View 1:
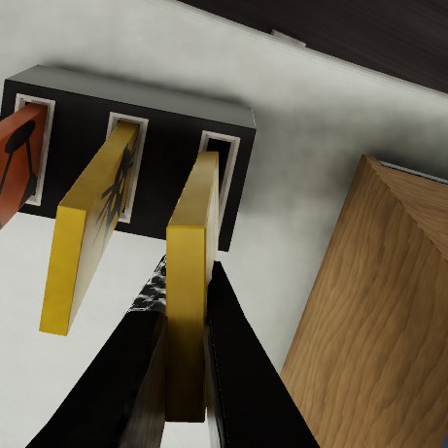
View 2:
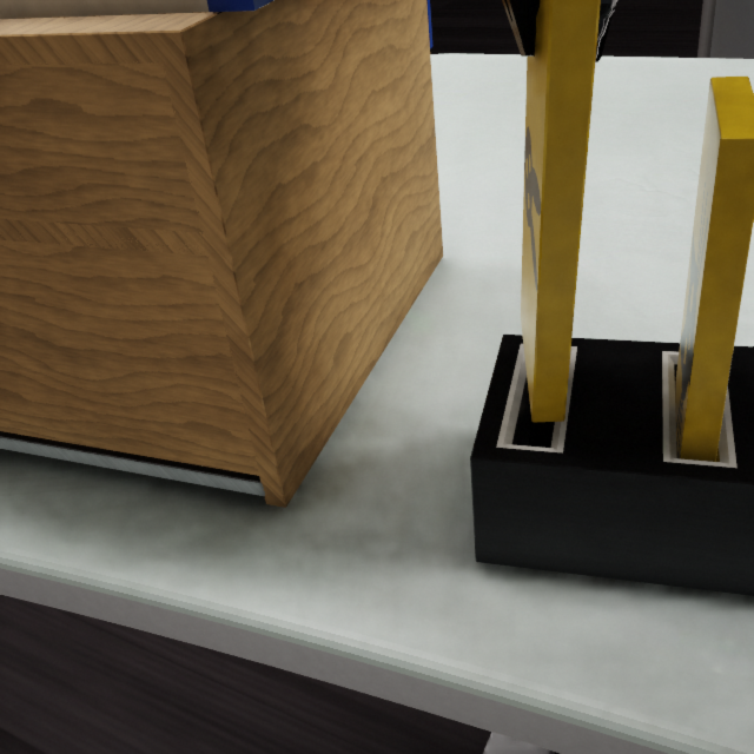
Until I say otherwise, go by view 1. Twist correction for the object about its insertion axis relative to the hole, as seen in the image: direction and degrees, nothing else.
clockwise 11°
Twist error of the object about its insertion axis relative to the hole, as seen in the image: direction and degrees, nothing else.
counterclockwise 11°
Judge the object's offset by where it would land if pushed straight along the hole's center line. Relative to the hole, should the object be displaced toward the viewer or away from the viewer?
Toward the viewer
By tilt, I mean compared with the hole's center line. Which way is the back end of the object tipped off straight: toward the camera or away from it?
The back end is tipped toward the camera.
